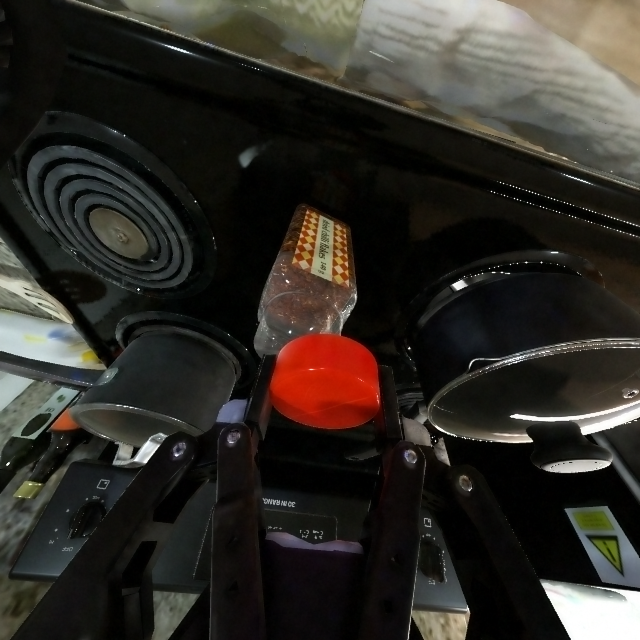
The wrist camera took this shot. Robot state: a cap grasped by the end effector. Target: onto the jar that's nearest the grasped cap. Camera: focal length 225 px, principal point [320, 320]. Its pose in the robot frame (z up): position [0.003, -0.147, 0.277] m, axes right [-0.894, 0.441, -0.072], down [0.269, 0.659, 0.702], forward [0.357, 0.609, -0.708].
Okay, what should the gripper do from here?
Swing the cap's tail end 4° farther from the camera, pivoting on its leading end. Shift the cap 17.5 mm left and 3.6 mm closer to the camera. Then push it straight on.
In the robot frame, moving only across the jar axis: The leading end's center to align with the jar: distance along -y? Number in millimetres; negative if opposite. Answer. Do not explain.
12.2
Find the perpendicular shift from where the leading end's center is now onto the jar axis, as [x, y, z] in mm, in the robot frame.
[13.0, -12.2, 0.0]
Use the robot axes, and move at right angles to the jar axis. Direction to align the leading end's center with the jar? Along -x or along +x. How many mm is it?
13.0 mm +x
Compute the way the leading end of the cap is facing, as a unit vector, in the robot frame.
[0.01, 0.07, -1.00]
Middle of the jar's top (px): [297, 350]
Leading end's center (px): [326, 368]
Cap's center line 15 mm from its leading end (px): [324, 392]
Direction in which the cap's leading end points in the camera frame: [0.10, -0.65, 0.75]
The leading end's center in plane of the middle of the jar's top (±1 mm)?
No
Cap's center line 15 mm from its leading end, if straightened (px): [324, 393]
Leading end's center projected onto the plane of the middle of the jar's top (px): [326, 358]
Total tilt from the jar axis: 4°
